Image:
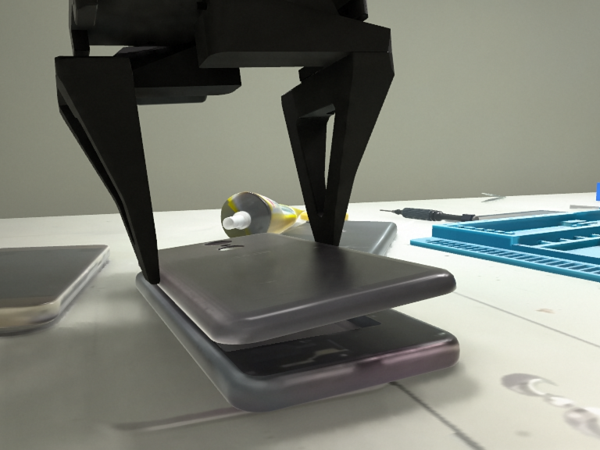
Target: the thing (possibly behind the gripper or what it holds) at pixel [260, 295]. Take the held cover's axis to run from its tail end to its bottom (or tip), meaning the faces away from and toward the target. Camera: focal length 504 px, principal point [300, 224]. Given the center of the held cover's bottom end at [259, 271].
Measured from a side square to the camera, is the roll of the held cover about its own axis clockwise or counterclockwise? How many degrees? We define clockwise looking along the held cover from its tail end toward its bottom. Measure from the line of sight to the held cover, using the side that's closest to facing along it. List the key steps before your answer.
Across its bottom, its midline runs from [163, 290] to [341, 255]
Square to the camera, that would run from [162, 283] to [352, 260]
So it's rolled about 19° counterclockwise
Final answer: Counterclockwise, 19 degrees
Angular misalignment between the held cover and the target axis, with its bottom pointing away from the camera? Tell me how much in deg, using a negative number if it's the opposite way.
0
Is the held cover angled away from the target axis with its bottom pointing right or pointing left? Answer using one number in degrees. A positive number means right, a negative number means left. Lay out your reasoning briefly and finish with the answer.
Bottom at [259, 271]
10 mm back along its center line: [256, 245]
If it were straight, that would be at [258, 245]
The difference has a component of 2.6 px left
At about 2.68 px/mm, that's 2.6 / 2.68 = 1.0 mm
Its tail end leans asin(1.0 / 10) = 6° that way, so its bottom points right
Final answer: 6
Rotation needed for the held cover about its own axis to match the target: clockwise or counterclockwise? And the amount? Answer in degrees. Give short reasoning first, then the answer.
Across its bottom, its midline runs from [163, 290] to [341, 255]
Matched to the target, that would run from [163, 291] to [339, 255]
So it's rolled about 2° clockwise
Final answer: Counterclockwise, 2 degrees
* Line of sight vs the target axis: 75 degrees
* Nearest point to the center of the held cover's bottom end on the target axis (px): [259, 271]
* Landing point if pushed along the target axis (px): [259, 295]
